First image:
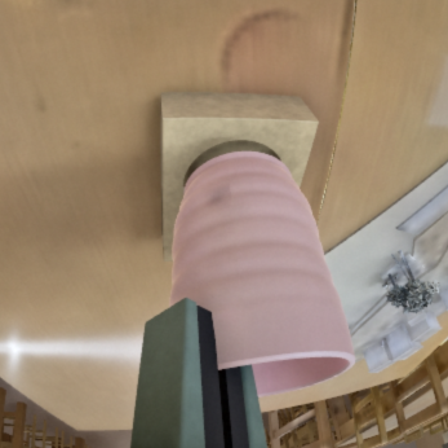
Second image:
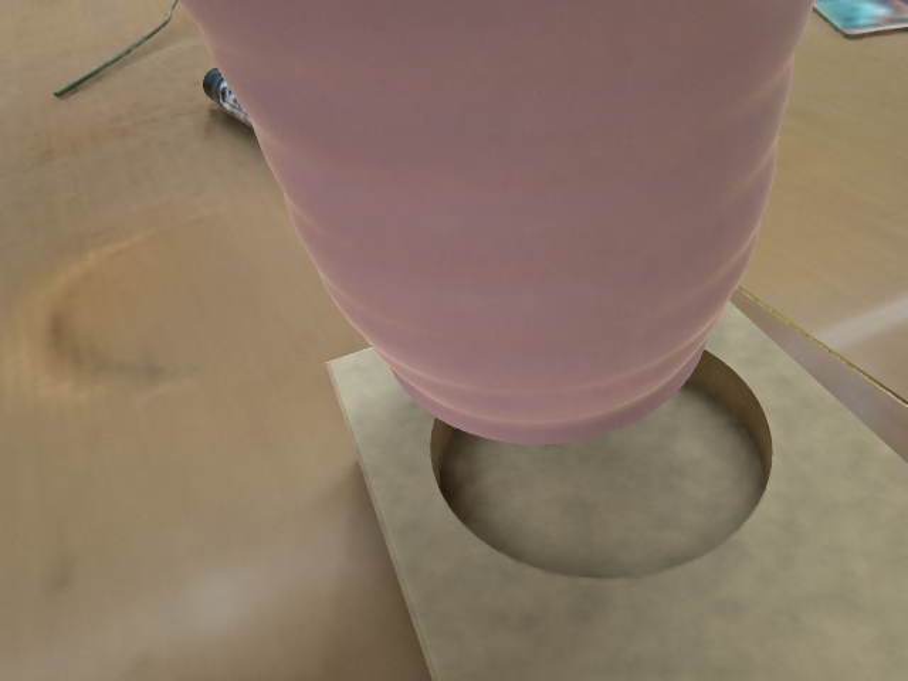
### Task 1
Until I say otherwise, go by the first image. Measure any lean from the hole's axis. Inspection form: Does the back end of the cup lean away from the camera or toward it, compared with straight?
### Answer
The back end leans 6.6° away from the camera.
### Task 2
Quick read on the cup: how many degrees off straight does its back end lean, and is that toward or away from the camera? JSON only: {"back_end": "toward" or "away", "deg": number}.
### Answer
{"back_end": "away", "deg": 6.6}
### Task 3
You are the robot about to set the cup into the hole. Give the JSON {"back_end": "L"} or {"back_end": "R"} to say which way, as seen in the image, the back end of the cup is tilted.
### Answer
{"back_end": "L"}
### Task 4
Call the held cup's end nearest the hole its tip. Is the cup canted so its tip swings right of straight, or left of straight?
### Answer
Right
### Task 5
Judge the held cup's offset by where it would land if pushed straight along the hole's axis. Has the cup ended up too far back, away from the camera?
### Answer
No
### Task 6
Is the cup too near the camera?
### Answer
Yes
